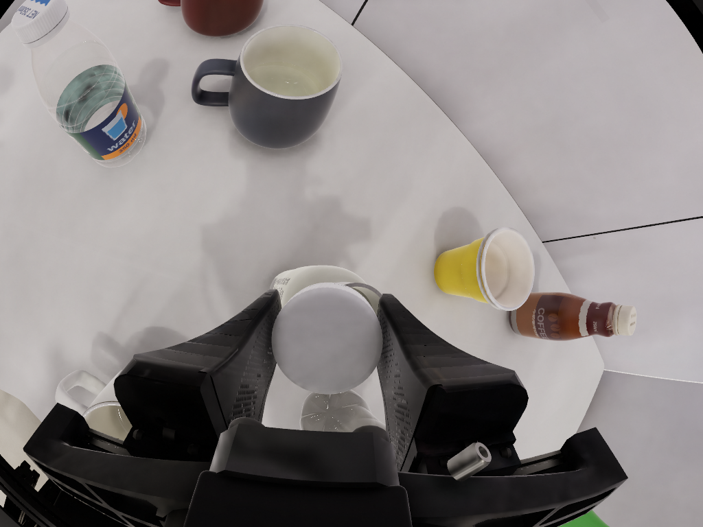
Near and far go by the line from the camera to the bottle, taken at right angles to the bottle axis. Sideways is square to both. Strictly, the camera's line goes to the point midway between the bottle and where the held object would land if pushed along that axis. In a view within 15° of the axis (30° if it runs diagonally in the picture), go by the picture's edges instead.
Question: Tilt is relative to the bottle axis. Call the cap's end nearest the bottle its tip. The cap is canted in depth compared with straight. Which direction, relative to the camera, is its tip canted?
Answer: Away from the camera
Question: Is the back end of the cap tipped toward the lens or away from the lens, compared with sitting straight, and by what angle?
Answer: Toward the lens, 15°
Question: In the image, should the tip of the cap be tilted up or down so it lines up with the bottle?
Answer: down
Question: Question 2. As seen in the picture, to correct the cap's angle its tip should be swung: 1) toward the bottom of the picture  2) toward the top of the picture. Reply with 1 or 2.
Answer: 1
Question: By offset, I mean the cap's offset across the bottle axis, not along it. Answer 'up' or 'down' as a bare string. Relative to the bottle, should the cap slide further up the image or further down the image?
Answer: up
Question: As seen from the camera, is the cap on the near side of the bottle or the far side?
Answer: near
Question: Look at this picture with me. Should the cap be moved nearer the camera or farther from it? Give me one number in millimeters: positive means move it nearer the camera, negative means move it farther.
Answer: -13 mm
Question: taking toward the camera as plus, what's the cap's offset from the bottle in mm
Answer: +13 mm
